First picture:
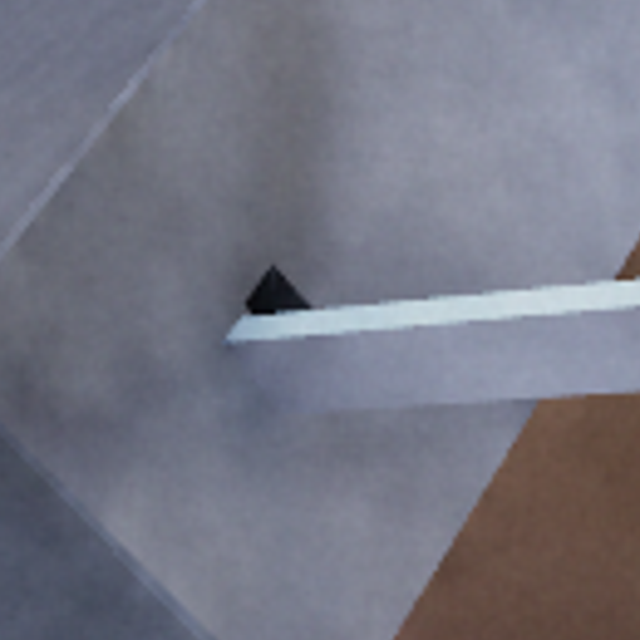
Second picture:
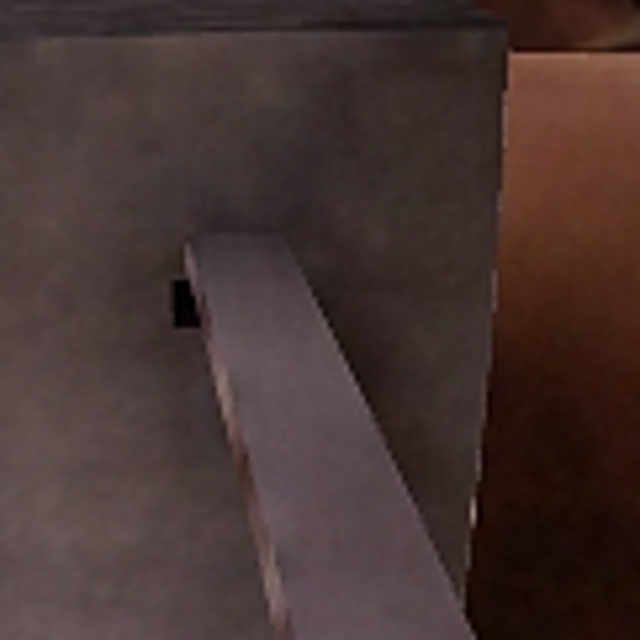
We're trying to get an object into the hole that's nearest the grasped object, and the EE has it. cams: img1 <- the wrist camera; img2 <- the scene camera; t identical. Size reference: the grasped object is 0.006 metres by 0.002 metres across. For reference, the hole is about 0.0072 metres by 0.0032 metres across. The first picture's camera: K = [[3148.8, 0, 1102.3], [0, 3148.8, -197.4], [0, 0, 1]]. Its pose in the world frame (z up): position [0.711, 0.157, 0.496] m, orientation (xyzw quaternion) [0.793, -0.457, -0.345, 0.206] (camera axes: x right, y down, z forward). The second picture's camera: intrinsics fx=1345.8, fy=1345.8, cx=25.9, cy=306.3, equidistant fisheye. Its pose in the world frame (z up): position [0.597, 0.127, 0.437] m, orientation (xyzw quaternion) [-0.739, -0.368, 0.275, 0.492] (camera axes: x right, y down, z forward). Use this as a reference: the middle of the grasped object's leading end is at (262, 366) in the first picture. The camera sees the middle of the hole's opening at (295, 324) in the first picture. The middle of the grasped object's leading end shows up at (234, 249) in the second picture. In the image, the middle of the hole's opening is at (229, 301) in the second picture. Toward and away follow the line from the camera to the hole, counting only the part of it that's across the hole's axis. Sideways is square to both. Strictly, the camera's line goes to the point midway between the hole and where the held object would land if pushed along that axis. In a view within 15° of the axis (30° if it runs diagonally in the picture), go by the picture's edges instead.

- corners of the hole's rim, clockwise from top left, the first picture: (272, 263), (345, 344), (317, 385), (243, 304)
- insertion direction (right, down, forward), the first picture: [-0.80, 0.17, 0.58]
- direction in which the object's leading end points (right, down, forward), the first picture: [-0.79, 0.16, 0.59]
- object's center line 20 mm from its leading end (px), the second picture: (282, 379)
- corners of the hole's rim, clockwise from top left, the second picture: (172, 280), (286, 275), (285, 323), (172, 327)
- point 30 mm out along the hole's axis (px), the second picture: (304, 557)
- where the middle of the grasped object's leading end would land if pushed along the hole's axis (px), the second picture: (234, 249)
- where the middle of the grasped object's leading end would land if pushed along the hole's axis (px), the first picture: (260, 366)
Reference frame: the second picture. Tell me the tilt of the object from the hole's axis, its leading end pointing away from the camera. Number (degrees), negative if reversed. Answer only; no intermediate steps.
1
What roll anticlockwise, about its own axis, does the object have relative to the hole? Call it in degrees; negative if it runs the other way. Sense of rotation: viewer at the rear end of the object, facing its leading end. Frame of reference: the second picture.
-3
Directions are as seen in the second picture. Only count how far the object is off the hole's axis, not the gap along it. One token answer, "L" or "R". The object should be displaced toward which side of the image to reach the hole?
L
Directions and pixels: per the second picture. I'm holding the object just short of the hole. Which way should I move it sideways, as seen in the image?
Left.
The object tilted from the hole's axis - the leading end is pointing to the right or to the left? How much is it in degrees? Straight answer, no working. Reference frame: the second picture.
0 deg
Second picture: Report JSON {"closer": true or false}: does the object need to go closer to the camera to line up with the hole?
{"closer": false}
